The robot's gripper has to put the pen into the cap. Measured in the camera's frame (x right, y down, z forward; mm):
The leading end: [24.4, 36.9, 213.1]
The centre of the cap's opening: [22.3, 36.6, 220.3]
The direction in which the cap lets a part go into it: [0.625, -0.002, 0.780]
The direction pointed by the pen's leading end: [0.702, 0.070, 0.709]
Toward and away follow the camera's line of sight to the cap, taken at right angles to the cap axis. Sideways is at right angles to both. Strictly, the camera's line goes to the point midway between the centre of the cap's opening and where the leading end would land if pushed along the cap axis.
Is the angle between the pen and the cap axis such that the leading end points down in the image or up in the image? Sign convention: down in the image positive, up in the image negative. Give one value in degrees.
6

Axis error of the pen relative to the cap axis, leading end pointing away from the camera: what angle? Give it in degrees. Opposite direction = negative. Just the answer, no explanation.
-4

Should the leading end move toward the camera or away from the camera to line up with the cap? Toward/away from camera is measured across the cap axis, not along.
Away

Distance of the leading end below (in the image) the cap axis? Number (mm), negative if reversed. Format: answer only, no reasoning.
2.1
